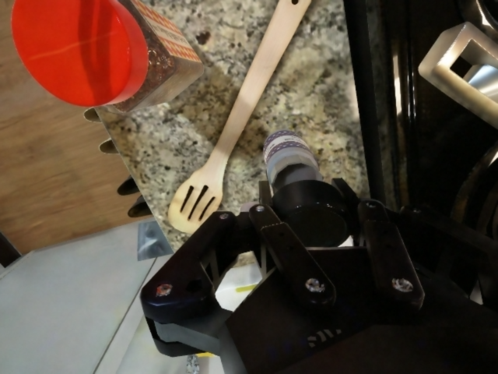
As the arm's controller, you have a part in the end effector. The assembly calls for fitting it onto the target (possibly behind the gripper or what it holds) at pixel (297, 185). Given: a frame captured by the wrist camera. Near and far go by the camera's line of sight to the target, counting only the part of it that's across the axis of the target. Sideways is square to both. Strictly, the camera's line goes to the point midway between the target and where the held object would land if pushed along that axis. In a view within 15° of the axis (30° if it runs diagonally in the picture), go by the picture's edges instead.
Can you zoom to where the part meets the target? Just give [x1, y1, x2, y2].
[230, 100, 380, 250]
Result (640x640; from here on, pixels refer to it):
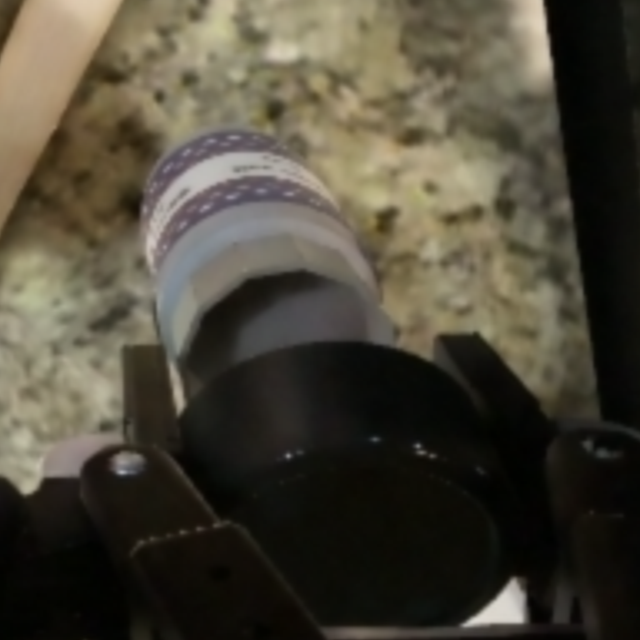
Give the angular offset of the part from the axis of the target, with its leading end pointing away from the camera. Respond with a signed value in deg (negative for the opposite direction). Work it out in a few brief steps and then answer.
If it were straight, the part would be seen about 31° from end-on
It's seen about 46° from end-on
Its rear end leans 46 - 31 = 15° away from the camera, so its leading end points toward the camera
=> -15
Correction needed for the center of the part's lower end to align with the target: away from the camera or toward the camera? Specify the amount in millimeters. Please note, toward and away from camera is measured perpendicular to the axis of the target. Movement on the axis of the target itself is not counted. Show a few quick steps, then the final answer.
Leading end at (318, 453), target at (286, 366)
Gap along the axis ≈ 36.4 mm
Pushed straight on, it lands at (280, 354)
Its miss has a component of 13.8 px toward the camera
Scale that way ≈ 5.05 px/mm
Offset = 13.8 / 5.05 = 2.7 mm
=> 2.7 mm away
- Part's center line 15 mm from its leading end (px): (337, 531)
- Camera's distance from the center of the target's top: 18.9 cm
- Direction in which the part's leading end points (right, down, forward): [0.00, -0.65, 0.76]
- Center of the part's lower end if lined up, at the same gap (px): (326, 467)
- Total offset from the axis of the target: 2.8 mm
